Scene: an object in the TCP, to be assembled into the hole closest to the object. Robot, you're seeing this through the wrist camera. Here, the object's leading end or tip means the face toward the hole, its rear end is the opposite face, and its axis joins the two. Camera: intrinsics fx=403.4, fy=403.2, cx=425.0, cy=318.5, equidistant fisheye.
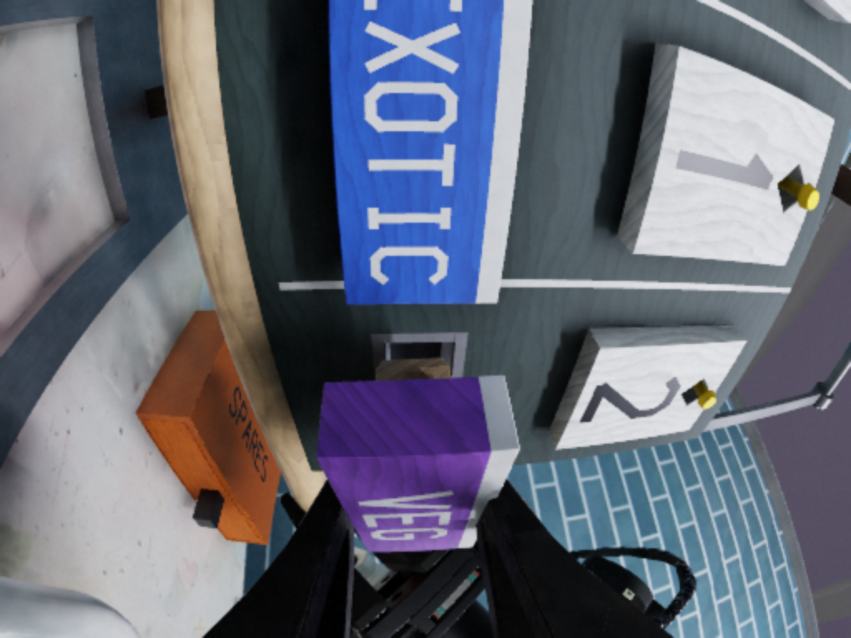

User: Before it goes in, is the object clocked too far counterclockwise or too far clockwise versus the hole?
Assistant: counterclockwise

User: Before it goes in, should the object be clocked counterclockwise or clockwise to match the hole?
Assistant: clockwise

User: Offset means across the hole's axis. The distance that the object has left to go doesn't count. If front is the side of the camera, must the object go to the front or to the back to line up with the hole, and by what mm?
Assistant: To the back, 10.8 mm.

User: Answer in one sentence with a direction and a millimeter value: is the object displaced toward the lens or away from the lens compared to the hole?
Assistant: It is displaced 10.8 mm toward the lens.

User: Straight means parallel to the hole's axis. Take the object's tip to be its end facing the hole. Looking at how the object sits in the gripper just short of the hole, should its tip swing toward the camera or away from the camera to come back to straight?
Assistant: Its tip should swing 7° away from the camera.

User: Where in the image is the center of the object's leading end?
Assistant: (413, 399)

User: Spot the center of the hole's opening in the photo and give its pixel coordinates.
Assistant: (418, 391)

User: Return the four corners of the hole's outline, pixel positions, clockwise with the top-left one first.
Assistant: (385, 344), (454, 342), (445, 428), (389, 429)

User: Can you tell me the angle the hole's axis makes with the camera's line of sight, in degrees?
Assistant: 48 degrees

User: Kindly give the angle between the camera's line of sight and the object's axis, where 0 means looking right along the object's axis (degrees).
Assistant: 56 degrees

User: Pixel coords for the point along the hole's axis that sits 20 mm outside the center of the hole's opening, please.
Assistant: (421, 441)

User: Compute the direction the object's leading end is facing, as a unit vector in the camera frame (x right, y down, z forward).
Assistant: [-0.06, -0.71, 0.71]

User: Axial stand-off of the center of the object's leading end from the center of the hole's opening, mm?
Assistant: 12.6 mm

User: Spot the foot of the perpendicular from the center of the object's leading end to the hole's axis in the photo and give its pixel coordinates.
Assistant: (420, 421)

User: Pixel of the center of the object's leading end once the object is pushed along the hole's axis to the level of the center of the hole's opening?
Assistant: (412, 368)
